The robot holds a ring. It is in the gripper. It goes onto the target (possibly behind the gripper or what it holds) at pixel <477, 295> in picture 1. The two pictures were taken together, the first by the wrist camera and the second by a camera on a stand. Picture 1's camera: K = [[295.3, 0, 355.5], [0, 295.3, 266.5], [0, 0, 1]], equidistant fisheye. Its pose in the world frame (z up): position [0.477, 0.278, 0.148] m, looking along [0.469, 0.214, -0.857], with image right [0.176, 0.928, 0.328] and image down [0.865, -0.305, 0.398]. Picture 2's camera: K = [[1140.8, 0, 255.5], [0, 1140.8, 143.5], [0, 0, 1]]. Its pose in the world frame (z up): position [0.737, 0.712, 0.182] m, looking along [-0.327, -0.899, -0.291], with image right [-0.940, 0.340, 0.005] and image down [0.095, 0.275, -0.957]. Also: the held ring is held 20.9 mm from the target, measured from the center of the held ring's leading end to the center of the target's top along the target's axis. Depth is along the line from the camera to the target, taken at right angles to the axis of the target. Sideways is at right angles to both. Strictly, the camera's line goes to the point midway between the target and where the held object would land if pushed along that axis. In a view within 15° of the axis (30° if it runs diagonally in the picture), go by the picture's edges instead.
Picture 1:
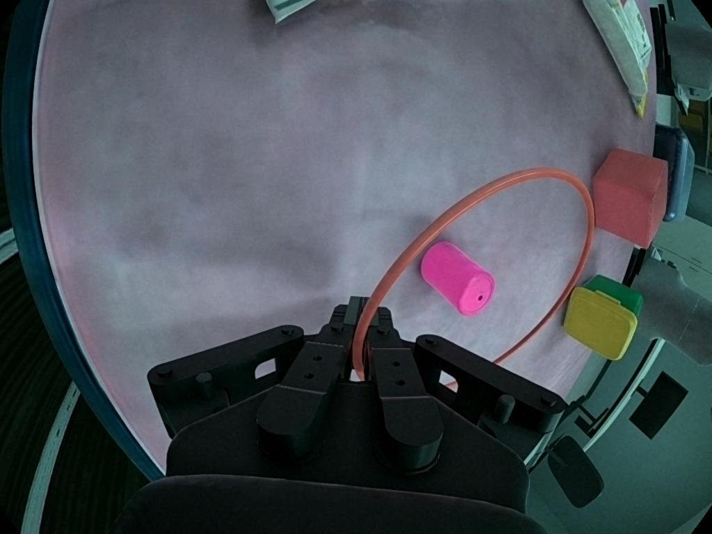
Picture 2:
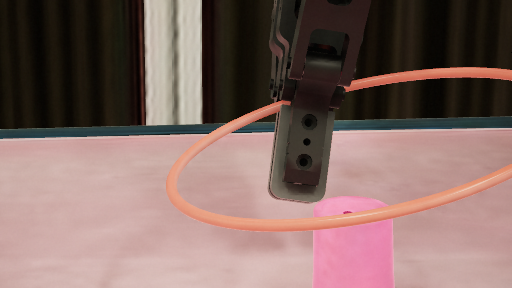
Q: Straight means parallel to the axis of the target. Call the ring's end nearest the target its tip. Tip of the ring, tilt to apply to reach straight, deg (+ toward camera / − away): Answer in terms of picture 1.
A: -7°
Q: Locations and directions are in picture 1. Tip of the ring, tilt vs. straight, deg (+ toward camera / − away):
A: 7°
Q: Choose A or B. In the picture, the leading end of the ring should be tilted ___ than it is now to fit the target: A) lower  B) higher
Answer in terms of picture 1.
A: A
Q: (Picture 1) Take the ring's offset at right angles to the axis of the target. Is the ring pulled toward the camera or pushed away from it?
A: pulled
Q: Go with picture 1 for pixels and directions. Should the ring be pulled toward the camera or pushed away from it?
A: pushed
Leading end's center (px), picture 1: (493, 307)
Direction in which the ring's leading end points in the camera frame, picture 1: [-0.31, -0.60, 0.74]
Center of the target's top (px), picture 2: (352, 208)
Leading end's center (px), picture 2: (366, 144)
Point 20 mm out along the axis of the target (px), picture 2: (354, 154)
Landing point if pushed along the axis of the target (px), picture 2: (364, 199)
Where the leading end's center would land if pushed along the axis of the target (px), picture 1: (468, 288)
